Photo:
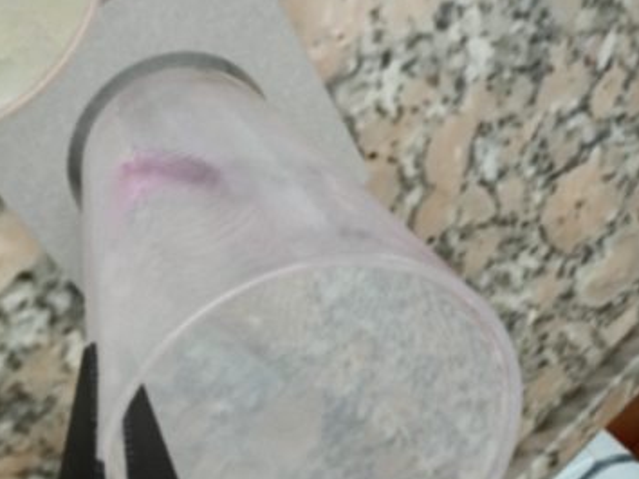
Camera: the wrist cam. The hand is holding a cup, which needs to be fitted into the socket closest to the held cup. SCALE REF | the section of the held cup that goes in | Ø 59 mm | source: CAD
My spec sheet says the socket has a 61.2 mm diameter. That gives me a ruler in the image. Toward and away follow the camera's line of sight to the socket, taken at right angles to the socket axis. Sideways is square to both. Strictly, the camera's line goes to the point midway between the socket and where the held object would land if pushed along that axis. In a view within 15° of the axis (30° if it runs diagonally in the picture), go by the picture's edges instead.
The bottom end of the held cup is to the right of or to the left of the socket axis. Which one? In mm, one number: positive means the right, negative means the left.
0.7
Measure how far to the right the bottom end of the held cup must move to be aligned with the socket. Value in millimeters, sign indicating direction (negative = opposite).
-0.7
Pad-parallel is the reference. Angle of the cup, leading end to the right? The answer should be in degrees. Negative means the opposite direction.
-3
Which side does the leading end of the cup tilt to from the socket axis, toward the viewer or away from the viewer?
Away
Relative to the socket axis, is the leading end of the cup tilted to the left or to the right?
Right
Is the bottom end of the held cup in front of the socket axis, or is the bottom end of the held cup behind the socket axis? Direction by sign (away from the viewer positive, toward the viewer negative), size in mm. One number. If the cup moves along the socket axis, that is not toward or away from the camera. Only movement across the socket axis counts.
-0.5
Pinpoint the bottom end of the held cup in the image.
(182, 160)
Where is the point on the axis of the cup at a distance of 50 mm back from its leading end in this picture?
(224, 248)
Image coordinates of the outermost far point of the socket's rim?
(229, 224)
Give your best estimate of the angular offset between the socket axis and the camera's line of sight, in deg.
31°
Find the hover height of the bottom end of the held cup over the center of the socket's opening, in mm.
5.3 mm
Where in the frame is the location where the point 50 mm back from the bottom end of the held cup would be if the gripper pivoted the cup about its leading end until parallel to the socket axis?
(254, 252)
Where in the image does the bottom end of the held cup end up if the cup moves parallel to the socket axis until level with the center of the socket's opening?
(176, 152)
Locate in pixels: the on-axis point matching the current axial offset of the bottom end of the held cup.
(181, 162)
